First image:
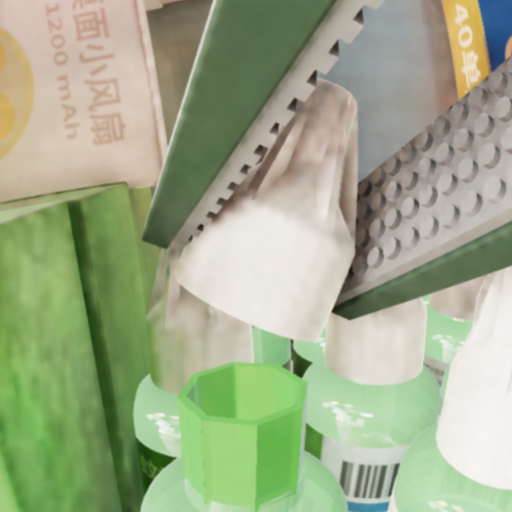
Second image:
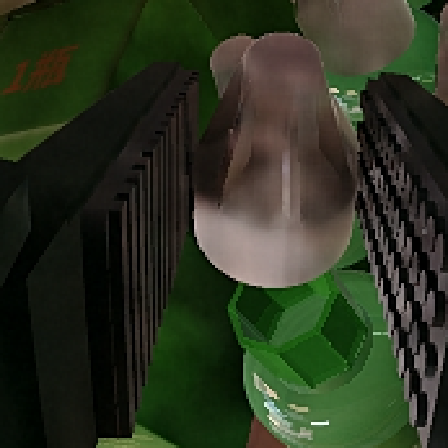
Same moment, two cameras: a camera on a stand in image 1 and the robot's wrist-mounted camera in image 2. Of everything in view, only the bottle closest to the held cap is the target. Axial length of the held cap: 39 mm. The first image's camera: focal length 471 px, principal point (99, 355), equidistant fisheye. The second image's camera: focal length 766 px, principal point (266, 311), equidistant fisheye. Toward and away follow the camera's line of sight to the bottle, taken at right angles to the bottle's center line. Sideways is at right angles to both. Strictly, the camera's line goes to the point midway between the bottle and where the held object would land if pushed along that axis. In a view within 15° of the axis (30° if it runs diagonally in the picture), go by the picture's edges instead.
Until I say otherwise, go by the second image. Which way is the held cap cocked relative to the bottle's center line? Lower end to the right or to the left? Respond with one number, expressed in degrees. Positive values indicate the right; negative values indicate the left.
-21
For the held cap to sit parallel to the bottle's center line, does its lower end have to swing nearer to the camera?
Yes
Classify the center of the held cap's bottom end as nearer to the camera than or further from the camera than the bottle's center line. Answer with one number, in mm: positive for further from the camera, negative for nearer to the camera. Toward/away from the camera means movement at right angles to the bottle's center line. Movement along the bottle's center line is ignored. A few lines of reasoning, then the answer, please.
The second image: lower end at (273, 220), bottle at (281, 299)
The first image: lower end at (247, 304), bottle at (244, 389)
Let g be the gap along the axis, d the offset away from the second image's camera, and s the offset to the right in the second image
s ≈ 7.7 mm
In the second image it looks 11.2 mm out along the axis: 0.61 g + 0.79 d - 0.04 s = 11.2
In the first image it looks 14.4 mm out along the axis: 0.88 g + 0.34 d + 0.34 s = 14.4
Solving: g = 11.1 mm, d = 6.0 mm
=> 6.0
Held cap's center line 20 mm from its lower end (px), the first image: (292, 193)
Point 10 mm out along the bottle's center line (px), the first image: (241, 331)
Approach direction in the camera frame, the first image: [0.16, 0.91, 0.38]
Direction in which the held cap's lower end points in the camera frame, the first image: [-0.30, 0.86, 0.41]
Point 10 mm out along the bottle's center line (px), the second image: (257, 272)
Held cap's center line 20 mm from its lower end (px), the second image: (277, 145)
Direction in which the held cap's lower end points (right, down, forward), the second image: [-0.03, 0.46, 0.89]
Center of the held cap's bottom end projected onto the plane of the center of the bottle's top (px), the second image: (298, 252)
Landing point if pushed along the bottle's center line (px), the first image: (250, 363)
